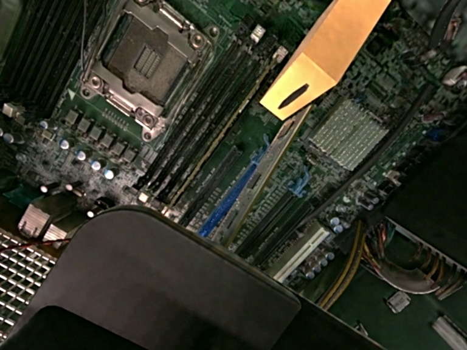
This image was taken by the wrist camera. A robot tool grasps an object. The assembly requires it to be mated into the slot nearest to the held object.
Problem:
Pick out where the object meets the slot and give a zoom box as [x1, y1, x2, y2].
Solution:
[140, 30, 390, 280]
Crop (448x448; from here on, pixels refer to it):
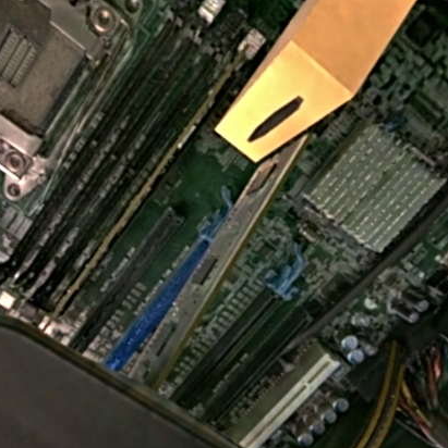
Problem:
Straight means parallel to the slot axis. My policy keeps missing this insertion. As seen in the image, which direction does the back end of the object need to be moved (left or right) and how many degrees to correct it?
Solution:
Left, 2 degrees
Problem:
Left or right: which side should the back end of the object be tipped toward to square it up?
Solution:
Left
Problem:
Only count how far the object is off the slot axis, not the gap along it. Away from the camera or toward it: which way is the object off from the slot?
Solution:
away
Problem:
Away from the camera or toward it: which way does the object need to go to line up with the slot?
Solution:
toward
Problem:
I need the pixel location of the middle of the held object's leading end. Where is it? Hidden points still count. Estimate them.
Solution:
(283, 152)
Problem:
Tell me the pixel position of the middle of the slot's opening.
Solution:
(270, 123)
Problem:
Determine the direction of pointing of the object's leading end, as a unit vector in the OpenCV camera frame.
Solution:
[0.53, -0.83, 0.15]
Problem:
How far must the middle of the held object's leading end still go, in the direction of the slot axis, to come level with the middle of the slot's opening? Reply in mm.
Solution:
4.8 mm
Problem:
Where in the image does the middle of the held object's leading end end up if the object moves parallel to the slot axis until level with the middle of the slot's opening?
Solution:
(290, 140)
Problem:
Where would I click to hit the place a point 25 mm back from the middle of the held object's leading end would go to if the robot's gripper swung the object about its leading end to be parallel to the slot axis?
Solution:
(242, 213)
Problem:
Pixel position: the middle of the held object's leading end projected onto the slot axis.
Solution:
(263, 134)
